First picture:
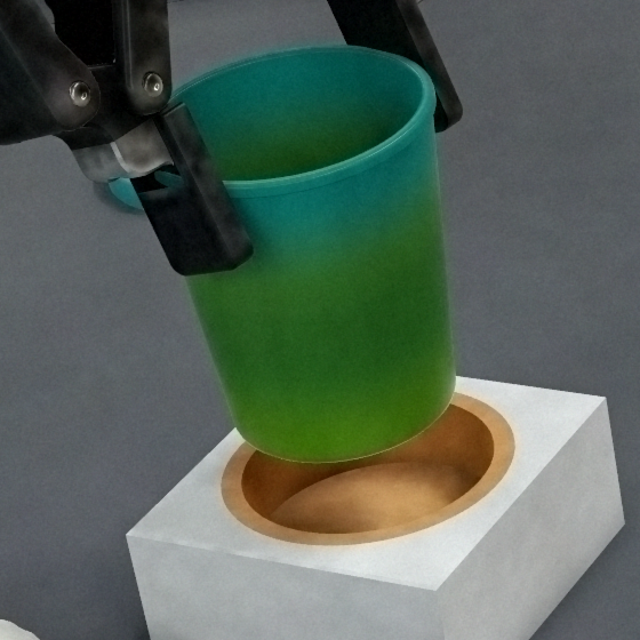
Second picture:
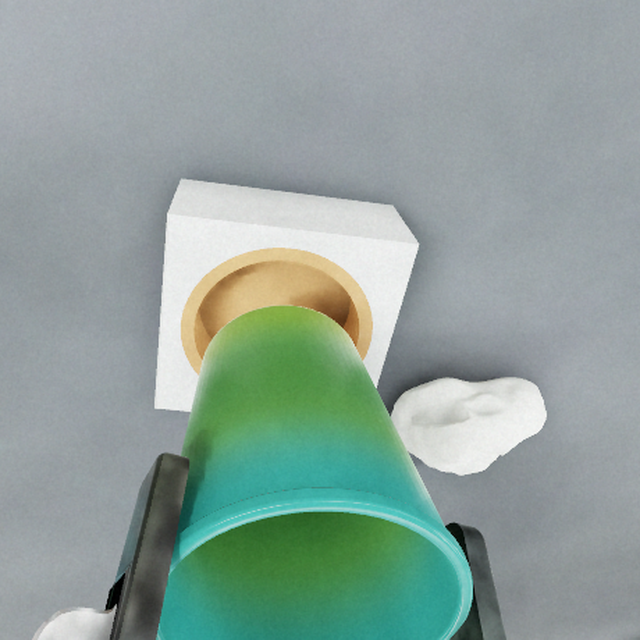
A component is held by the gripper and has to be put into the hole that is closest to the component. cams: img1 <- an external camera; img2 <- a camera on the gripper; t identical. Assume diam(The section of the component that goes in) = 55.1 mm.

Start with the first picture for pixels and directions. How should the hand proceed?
Move the component 2 mm right. Then slide it straight in.
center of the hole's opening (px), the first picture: (367, 463)
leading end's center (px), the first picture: (346, 405)
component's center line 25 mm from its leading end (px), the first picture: (326, 312)
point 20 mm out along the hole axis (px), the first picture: (353, 389)
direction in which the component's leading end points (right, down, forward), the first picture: [0.18, 0.84, 0.51]
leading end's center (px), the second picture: (279, 367)
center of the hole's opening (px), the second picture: (276, 333)
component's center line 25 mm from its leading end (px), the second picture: (286, 423)
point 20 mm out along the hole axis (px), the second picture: (279, 370)
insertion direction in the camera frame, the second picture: [-0.01, -0.43, 0.90]
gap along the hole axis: 16 mm
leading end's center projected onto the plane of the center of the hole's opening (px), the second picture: (277, 339)
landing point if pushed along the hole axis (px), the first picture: (357, 463)
